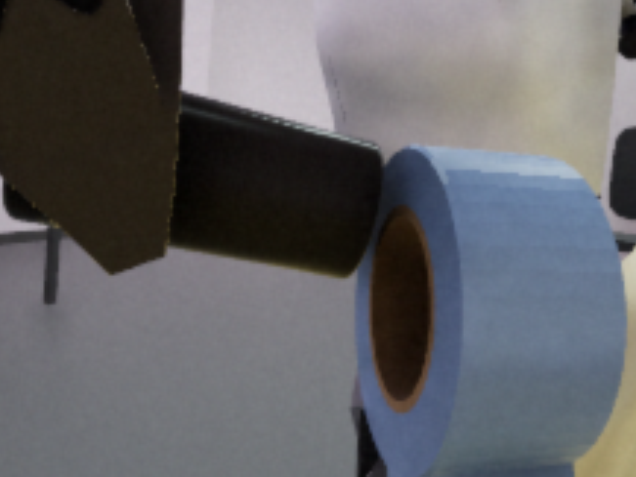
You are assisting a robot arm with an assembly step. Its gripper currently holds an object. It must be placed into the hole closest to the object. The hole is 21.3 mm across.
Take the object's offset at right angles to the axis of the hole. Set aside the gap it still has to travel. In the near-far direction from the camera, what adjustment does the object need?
Move it nearer the camera.
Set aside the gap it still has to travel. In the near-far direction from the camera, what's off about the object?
It's too far from the camera.
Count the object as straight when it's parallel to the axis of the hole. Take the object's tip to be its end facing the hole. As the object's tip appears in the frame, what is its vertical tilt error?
Tip tilted down
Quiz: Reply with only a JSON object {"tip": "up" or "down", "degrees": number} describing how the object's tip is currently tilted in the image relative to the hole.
{"tip": "down", "degrees": 9.8}
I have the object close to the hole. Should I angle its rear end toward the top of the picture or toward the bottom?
Bottom
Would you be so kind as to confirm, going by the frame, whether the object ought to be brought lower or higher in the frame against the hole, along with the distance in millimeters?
Lower, 11.7 mm
